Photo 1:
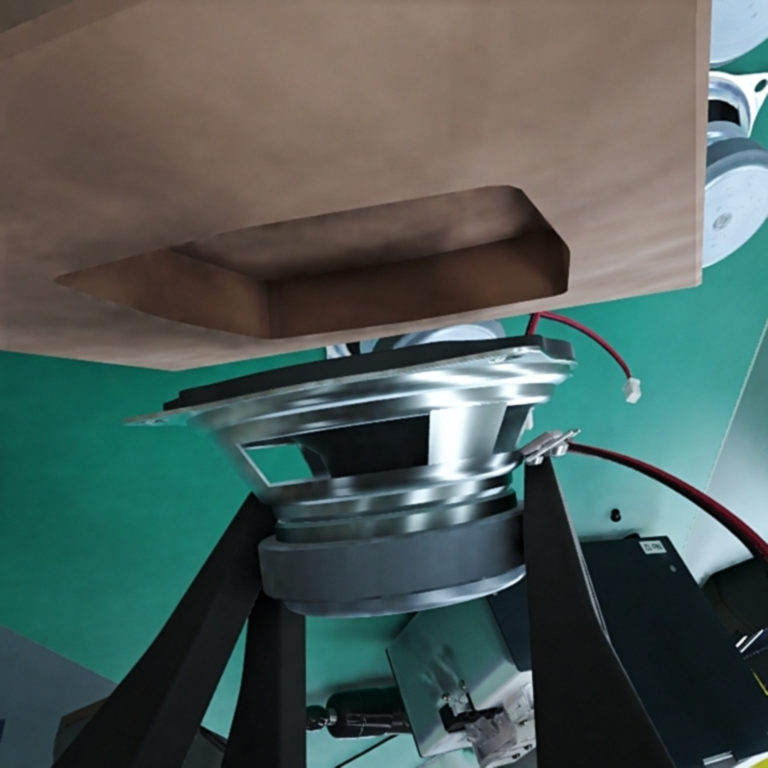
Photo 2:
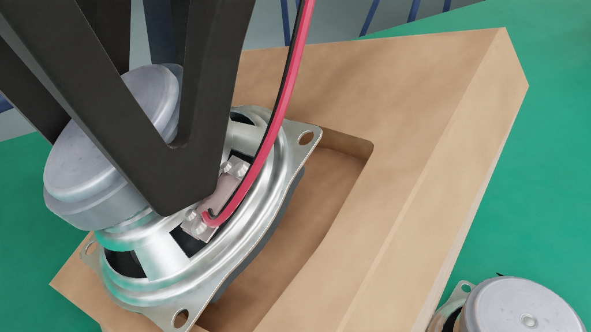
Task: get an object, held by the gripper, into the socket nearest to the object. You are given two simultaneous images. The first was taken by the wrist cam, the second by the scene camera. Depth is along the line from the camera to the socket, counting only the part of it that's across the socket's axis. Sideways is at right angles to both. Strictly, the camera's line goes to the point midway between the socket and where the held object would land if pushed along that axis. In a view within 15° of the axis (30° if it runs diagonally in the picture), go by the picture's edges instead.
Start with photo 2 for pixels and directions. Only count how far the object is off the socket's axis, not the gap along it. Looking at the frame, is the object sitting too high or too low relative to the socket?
Too low
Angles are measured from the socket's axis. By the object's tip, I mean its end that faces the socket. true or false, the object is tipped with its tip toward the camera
false
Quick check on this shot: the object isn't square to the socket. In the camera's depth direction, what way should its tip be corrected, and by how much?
Toward the camera, 3°
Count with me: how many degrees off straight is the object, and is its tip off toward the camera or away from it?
3 degrees, away from the camera.
